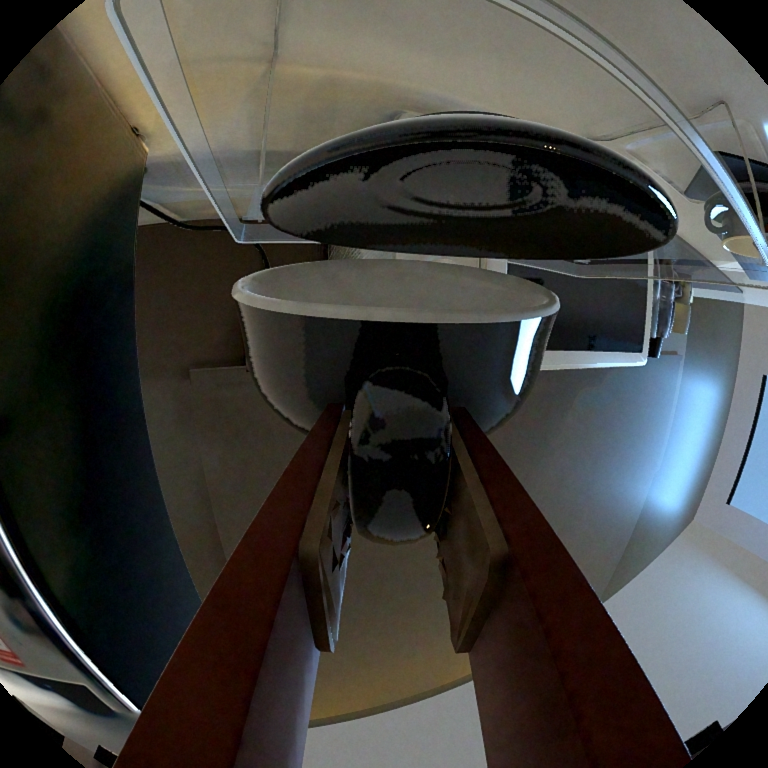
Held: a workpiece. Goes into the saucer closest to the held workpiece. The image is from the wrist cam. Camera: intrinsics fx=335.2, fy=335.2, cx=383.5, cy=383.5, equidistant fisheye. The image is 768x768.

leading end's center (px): (396, 270)
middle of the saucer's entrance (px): (469, 229)
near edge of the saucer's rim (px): (507, 144)
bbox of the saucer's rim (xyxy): [271, 143, 668, 259]
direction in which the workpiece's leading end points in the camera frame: [0.03, -0.90, -0.43]
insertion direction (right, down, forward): [0.02, -0.97, -0.24]
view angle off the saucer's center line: 76.7°
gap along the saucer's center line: 19.4 mm
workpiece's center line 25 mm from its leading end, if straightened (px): (394, 344)
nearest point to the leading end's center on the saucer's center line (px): (468, 278)
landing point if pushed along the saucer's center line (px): (398, 214)
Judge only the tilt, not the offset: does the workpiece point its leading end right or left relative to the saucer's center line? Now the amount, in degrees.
2.0° right
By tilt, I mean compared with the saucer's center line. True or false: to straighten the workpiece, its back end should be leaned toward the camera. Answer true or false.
true
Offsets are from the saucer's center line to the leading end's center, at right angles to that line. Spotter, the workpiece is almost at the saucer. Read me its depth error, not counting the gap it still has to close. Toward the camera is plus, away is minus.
+18.4 mm
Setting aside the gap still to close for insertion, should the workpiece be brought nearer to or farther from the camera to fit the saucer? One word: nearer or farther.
farther
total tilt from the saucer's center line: 12.1°
